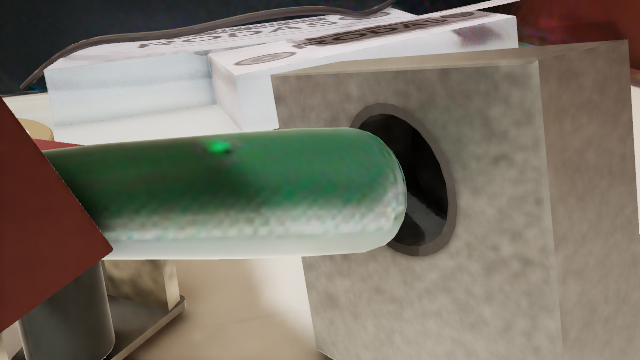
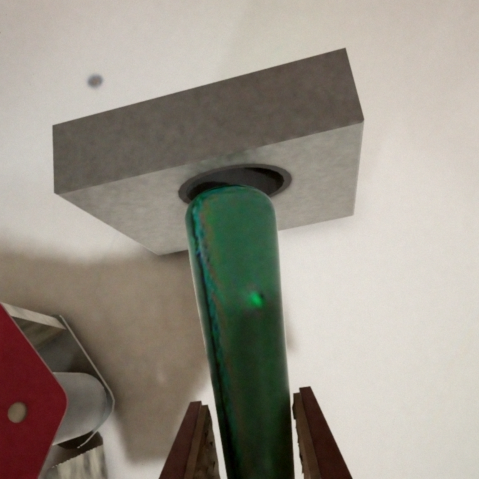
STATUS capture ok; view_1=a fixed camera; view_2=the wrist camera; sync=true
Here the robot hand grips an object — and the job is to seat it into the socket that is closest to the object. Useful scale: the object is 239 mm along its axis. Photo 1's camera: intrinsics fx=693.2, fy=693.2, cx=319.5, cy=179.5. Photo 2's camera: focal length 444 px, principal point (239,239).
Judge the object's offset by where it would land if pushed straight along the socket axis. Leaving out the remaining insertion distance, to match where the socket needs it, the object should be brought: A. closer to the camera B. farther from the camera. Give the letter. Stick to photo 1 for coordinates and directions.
A

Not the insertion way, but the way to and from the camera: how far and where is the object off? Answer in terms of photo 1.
3.6 mm too far from the camera

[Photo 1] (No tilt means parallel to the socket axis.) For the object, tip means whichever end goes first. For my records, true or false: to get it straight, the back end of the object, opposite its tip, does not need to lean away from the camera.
False

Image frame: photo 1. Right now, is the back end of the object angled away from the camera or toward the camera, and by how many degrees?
Toward the camera, 4 degrees

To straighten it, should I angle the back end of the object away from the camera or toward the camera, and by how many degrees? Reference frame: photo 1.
Away from the camera, 4 degrees

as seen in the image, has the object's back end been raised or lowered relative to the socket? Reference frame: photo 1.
it's been raised.

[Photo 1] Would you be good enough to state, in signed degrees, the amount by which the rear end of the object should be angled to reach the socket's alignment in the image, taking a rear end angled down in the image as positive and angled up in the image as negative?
+11°

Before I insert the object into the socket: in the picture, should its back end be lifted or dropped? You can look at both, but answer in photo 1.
Dropped
